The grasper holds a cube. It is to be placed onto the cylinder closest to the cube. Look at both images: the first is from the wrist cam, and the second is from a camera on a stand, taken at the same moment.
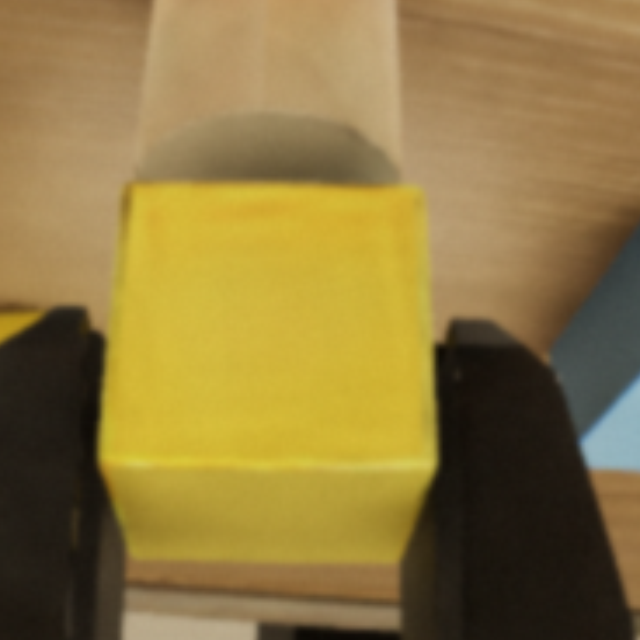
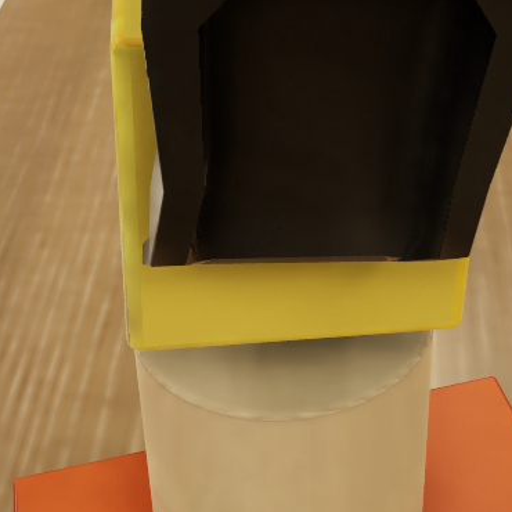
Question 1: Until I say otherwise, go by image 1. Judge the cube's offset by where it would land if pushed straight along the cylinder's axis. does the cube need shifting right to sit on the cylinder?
no
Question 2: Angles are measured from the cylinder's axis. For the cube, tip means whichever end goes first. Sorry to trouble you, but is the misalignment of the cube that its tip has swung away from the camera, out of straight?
No
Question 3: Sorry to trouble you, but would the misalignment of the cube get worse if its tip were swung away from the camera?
No
